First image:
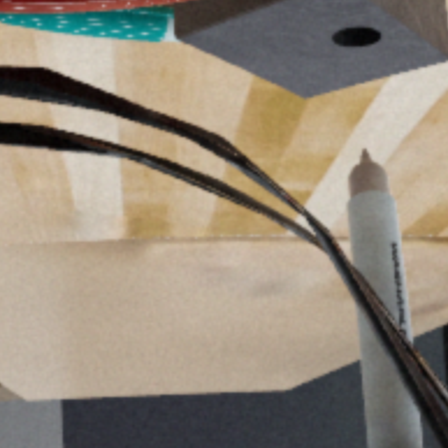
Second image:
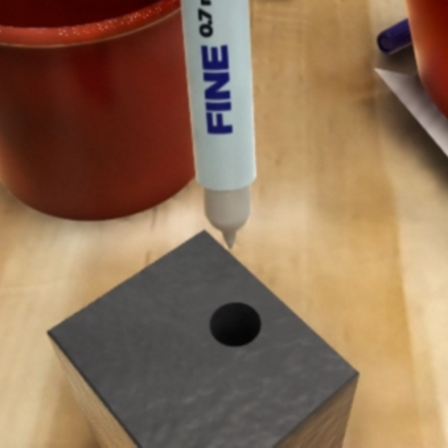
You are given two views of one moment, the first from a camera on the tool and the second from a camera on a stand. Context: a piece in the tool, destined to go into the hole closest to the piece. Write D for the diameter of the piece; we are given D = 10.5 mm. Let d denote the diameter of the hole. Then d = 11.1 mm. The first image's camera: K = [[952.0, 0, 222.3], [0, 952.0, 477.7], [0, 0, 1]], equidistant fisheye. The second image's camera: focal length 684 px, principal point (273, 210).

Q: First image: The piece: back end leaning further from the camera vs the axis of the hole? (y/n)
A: No
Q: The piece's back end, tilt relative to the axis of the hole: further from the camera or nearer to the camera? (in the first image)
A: Nearer
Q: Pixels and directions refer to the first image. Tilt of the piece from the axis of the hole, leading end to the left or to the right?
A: Left
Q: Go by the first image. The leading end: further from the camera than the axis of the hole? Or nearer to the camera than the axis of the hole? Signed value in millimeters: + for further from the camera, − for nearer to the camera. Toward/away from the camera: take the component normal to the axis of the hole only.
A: 0.2
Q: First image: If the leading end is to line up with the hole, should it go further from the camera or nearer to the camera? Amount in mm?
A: 0.2 mm nearer
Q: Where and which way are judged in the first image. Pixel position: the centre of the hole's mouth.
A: (356, 37)
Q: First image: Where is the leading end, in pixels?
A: (364, 149)
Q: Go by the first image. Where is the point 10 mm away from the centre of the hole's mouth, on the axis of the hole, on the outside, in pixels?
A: (360, 77)
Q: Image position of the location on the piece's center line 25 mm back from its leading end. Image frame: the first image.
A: (375, 246)
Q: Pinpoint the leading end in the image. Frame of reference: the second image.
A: (230, 247)
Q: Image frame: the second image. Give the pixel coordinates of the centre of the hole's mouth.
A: (235, 324)
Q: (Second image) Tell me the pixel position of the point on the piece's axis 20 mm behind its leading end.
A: (224, 149)
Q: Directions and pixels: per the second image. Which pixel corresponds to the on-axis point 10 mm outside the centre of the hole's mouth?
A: (234, 298)
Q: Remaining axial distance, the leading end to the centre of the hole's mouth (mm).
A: 27.1 mm
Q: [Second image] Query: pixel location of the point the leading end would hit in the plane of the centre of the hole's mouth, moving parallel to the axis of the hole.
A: (233, 325)
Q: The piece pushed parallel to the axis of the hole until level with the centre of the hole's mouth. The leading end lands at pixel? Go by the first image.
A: (355, 37)
